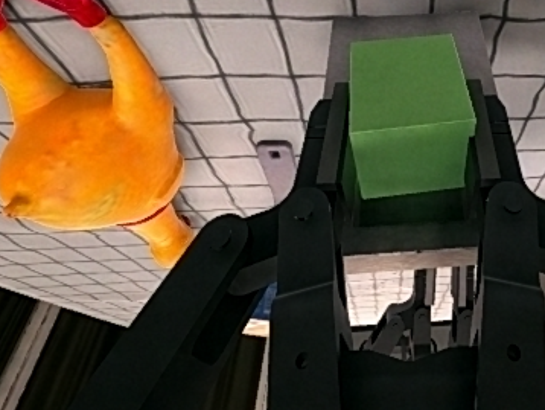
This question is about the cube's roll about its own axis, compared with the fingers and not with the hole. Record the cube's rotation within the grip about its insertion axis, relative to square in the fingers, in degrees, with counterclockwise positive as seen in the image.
+6°

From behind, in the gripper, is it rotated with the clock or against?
against

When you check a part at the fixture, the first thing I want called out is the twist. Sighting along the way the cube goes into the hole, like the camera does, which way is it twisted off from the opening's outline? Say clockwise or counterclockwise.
counterclockwise

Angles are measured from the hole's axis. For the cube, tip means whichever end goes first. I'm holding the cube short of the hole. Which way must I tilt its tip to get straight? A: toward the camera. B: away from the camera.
B

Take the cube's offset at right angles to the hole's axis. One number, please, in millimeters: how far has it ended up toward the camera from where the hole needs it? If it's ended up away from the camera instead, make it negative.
-4.4 mm

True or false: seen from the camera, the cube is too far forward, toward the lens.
False

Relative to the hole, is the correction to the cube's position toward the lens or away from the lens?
Toward the lens
